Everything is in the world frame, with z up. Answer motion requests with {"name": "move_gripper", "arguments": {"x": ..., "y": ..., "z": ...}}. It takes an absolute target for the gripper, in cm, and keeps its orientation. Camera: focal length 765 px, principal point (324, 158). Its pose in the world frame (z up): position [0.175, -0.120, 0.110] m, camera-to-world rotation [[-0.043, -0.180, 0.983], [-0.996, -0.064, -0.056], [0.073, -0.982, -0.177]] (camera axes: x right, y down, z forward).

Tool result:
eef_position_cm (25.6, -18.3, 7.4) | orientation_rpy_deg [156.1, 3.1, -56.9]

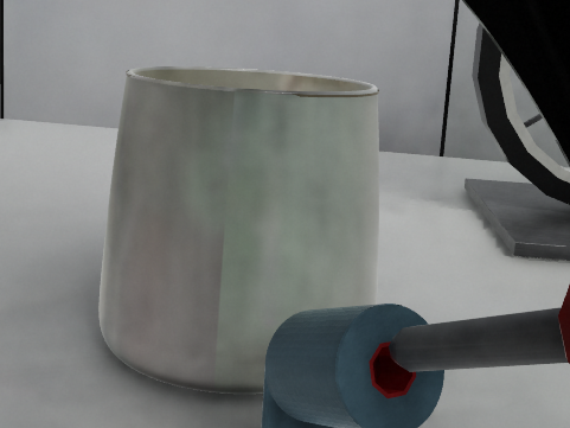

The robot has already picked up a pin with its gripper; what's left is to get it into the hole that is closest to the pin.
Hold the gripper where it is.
{"name": "move_gripper", "arguments": {"x": 25.6, "y": -18.3, "z": 7.4}}

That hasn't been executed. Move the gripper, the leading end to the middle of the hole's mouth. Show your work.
Now at (25.6, -18.3, 7.4)
Move by (0.2, 0.0, -0.5)
x: 25.6 + 0.2 = 25.8
y: -18.3 + 0.0 = -18.3
z: 7.4 - 0.5 = 6.9
So: {"name": "move_gripper", "arguments": {"x": 25.8, "y": -18.3, "z": 6.9}}
